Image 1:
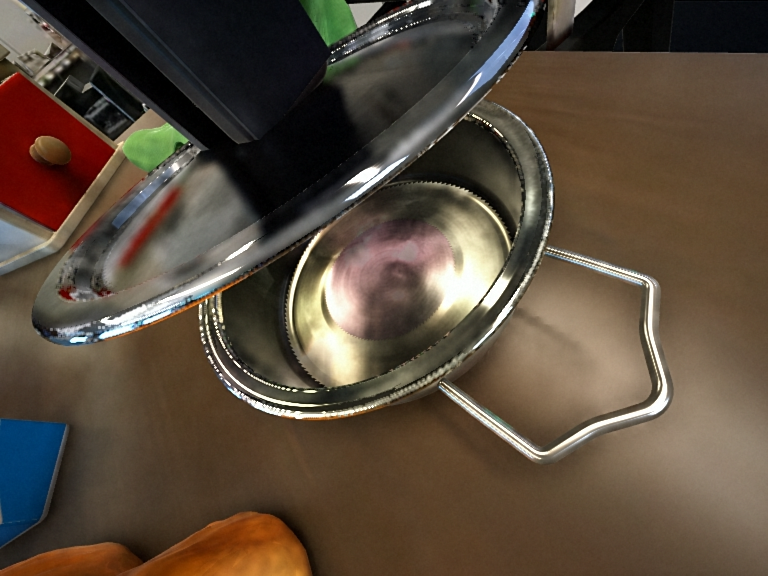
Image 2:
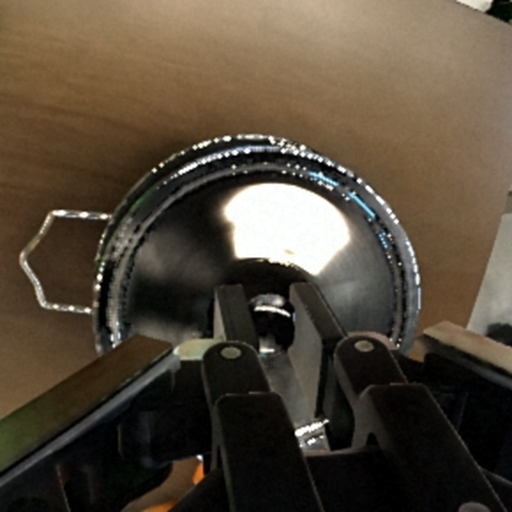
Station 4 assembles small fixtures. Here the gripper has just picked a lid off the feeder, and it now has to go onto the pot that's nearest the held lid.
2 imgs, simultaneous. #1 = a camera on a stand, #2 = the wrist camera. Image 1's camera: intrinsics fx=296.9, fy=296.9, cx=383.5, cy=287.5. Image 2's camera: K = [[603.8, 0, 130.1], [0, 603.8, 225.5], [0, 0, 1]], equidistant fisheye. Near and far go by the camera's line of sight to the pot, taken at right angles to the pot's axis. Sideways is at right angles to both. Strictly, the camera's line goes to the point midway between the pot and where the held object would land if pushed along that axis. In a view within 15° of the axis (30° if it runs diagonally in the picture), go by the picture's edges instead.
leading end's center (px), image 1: (276, 136)
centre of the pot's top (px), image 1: (340, 217)
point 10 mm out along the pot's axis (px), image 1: (319, 190)
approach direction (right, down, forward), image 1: [0.40, 0.46, 0.79]
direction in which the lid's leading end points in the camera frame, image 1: [0.42, 0.60, 0.68]
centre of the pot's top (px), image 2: (244, 286)
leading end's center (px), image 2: (261, 314)
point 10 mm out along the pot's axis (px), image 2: (252, 297)
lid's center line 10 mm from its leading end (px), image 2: (267, 324)
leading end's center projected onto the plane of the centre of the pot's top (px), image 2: (240, 285)
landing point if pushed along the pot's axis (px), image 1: (338, 214)
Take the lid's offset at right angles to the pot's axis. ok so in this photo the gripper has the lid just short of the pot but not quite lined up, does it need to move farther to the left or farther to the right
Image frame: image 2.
farther to the right
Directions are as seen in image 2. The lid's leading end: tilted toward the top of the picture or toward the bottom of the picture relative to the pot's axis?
down
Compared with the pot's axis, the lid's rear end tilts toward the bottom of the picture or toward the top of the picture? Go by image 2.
up
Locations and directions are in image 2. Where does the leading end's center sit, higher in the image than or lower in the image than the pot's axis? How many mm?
0.4 mm higher
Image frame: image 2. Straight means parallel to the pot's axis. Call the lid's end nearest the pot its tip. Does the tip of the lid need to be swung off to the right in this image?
No.
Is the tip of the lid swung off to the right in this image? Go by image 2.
Yes.
